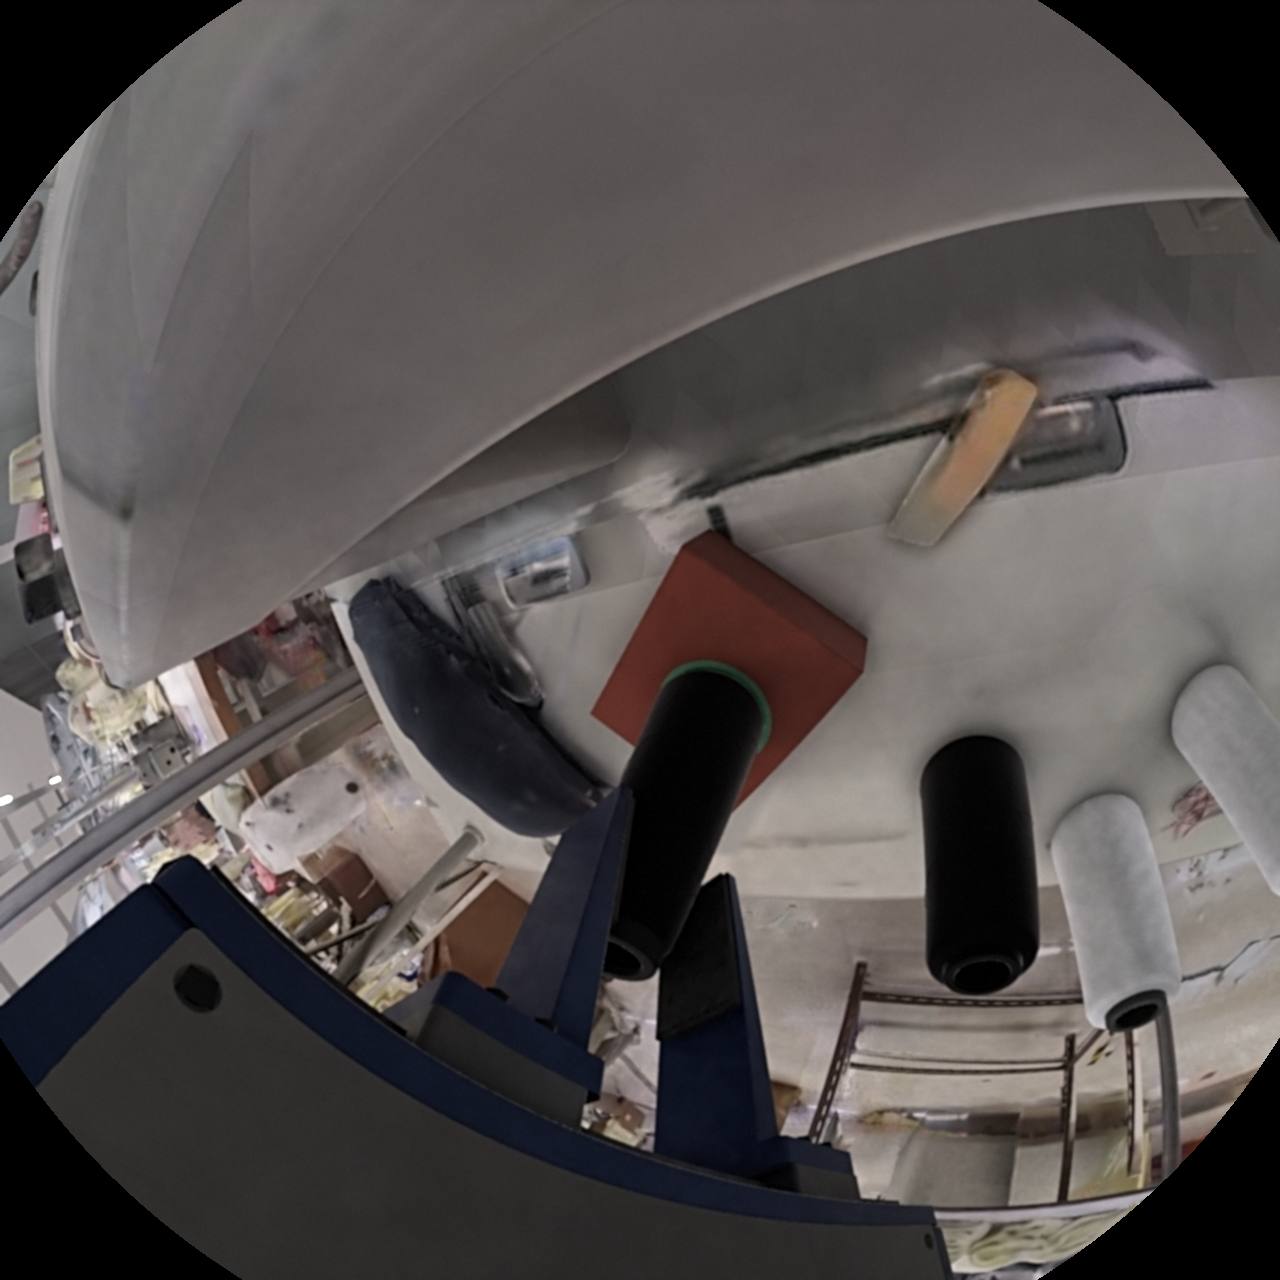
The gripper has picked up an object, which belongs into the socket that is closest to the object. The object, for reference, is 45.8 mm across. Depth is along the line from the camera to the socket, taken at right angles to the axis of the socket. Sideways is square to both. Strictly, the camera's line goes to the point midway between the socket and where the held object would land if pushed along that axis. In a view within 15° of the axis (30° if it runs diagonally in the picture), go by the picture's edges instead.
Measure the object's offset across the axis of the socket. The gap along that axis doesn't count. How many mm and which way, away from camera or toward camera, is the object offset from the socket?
7.7 mm toward the camera.
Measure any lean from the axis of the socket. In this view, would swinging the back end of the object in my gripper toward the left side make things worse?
No
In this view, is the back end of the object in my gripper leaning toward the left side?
No
